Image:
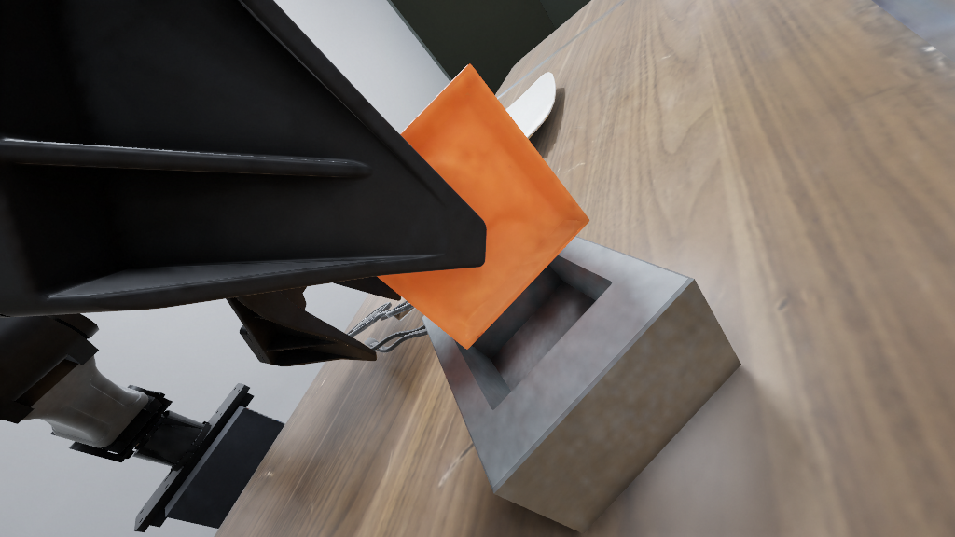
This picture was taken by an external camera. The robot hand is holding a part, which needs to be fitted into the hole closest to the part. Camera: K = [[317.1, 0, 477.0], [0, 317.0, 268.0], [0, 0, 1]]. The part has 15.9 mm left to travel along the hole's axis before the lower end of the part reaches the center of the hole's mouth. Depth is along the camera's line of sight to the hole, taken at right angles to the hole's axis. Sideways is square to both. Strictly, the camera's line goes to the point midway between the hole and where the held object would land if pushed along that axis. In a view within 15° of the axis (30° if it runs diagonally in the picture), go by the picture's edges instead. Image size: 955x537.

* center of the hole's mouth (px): (513, 309)
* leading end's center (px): (499, 264)
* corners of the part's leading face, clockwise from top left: (519, 208), (591, 220), (467, 351), (438, 293)
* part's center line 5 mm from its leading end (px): (490, 255)
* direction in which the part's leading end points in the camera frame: [0.67, 0.65, 0.37]
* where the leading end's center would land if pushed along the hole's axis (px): (523, 289)
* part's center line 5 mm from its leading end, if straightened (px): (490, 256)
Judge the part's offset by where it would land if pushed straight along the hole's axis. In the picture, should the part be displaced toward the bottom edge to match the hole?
Yes
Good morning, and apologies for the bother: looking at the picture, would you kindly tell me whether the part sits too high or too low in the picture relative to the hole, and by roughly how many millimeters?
Too high, by 8.3 mm
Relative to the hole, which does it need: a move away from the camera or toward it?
toward
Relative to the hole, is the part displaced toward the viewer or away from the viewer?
Away from the viewer
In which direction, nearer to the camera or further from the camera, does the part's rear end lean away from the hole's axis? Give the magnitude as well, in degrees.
further, 6°
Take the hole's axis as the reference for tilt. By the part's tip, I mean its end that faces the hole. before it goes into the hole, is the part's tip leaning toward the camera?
yes
